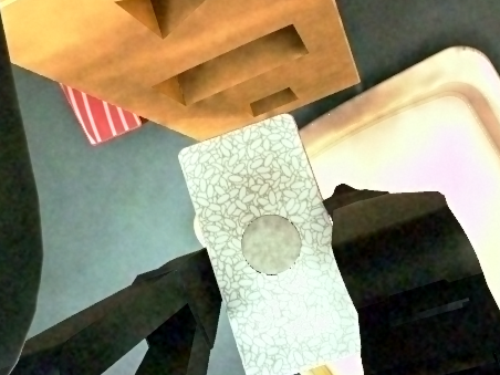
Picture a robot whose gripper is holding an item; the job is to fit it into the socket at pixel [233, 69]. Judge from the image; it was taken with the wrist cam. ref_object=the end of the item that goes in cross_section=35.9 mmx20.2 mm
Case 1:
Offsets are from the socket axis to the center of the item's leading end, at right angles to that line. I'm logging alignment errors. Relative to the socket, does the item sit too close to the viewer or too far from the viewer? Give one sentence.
It sits too far from the viewer.

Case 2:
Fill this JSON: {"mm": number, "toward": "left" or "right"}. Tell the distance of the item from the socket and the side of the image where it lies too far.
{"mm": 5.5, "toward": "left"}
